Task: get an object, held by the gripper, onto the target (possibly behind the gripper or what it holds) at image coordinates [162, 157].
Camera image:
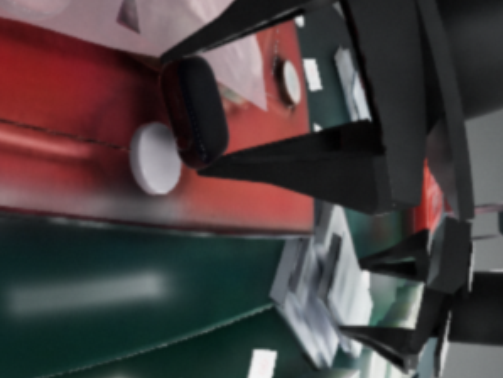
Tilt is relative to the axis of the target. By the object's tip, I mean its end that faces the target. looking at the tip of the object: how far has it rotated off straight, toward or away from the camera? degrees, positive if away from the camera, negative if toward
-7°
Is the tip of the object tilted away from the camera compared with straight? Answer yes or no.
no
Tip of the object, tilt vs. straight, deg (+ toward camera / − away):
7°
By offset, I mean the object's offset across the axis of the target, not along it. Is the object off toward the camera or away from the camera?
away from the camera
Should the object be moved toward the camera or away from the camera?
toward the camera
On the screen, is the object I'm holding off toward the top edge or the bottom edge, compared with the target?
top
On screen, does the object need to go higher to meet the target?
No
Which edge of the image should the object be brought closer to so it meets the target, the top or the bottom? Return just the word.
bottom
